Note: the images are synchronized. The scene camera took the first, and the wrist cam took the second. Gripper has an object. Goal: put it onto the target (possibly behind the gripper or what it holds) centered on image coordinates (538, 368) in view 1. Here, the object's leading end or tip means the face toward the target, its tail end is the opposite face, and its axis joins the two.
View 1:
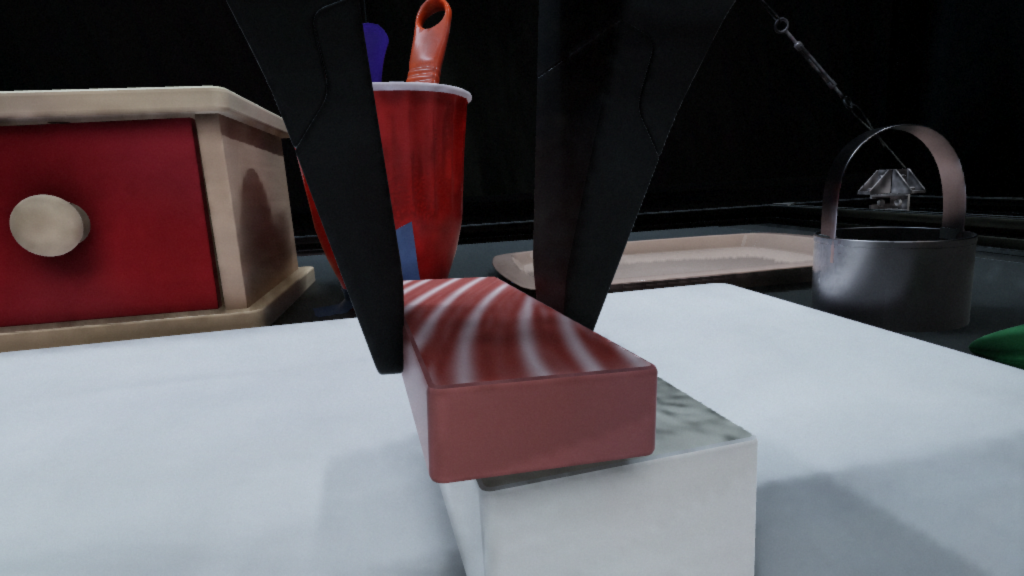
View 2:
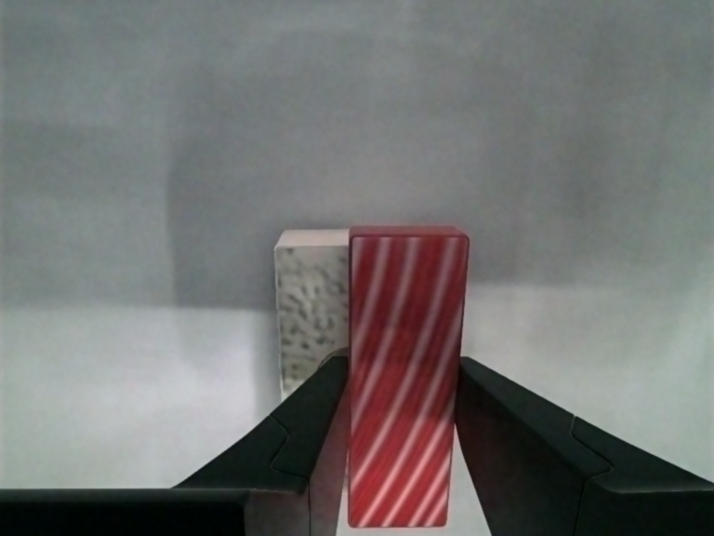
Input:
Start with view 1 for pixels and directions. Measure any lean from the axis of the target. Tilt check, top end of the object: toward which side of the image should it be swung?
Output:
Left
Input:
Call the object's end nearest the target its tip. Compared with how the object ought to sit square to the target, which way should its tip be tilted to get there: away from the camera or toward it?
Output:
Away from the camera
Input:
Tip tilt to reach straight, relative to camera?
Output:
2° away from the camera.
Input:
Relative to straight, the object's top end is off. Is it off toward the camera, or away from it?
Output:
away
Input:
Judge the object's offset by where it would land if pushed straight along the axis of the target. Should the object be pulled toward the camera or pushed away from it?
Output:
pushed
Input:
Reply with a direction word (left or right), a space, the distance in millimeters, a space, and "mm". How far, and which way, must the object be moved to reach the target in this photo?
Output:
right 10 mm
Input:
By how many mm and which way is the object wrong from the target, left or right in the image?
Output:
10 mm left
